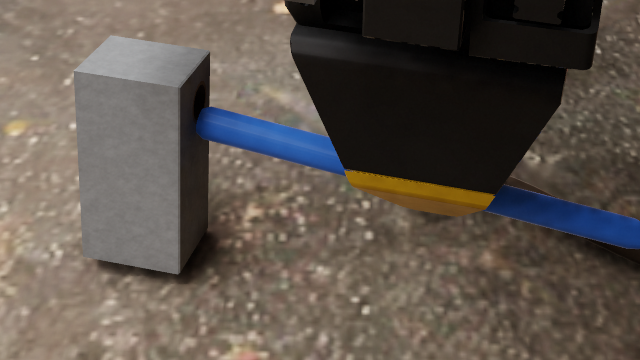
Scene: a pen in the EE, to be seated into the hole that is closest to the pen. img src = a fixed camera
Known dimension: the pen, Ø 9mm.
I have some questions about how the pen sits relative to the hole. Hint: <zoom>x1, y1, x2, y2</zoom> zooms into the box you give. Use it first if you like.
<zoom>150, 70, 290, 210</zoom>
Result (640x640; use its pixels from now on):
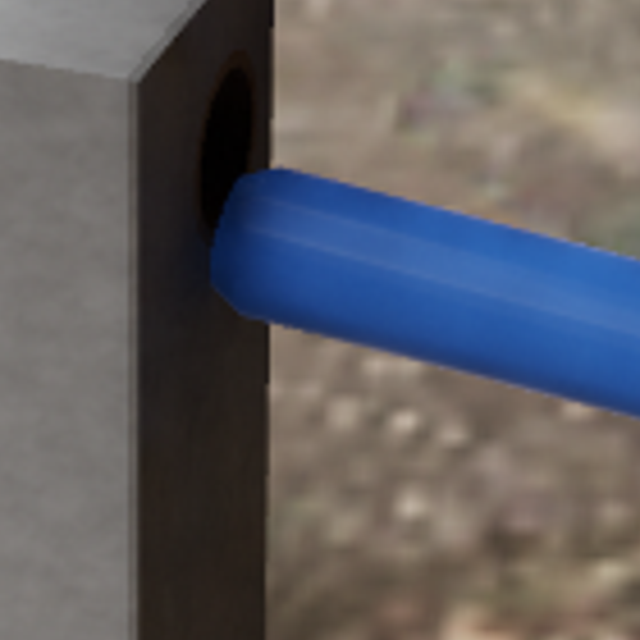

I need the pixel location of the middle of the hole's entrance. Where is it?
(226, 148)

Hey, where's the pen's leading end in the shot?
(229, 232)

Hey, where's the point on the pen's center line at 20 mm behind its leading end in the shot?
(551, 316)

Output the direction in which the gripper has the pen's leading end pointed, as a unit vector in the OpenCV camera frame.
[-0.96, -0.25, 0.11]

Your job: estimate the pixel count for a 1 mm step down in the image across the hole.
16.8

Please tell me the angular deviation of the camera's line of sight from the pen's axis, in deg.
77.2 degrees

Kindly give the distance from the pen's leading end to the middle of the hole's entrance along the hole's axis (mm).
1.3 mm

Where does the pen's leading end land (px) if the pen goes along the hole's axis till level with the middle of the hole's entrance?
(209, 229)

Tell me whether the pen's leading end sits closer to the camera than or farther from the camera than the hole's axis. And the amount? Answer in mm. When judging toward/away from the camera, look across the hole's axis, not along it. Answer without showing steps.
closer, 0.9 mm

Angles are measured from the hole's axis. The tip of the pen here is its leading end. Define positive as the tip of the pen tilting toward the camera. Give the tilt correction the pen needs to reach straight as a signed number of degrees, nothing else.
-3.2

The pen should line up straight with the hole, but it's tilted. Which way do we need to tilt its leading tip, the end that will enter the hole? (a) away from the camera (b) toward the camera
a

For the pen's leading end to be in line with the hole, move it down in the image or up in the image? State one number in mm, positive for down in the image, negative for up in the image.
-4.9

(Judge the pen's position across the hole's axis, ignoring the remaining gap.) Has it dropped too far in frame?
Yes

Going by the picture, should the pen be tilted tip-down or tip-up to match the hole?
tip-down

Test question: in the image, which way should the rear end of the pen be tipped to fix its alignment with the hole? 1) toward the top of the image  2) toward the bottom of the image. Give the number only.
1
